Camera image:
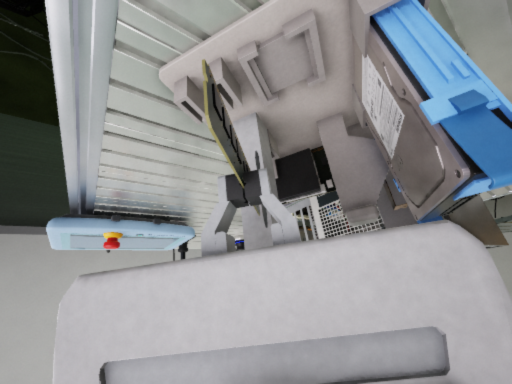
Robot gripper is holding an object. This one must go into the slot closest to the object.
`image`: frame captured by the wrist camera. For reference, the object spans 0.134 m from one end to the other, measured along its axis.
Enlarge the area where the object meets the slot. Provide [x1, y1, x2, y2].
[120, 120, 290, 290]
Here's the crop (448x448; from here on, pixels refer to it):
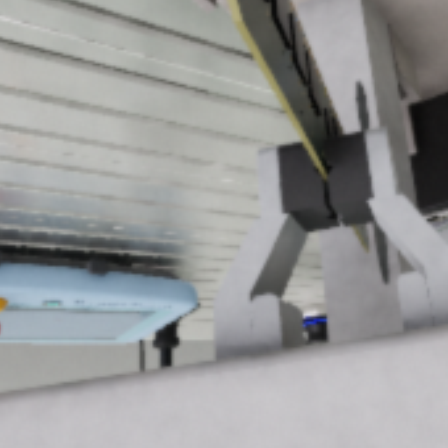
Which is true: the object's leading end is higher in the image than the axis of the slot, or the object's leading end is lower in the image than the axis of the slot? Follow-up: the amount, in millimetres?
8.3 mm higher
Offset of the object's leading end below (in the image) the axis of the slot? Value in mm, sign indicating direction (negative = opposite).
-8.3
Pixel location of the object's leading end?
(363, 212)
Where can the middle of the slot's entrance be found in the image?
(380, 239)
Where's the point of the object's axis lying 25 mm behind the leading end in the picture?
(352, 187)
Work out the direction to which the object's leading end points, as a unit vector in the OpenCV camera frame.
[0.15, 0.34, 0.93]
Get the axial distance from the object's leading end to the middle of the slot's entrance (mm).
7.5
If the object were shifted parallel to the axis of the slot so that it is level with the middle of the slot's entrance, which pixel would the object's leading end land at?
(371, 217)
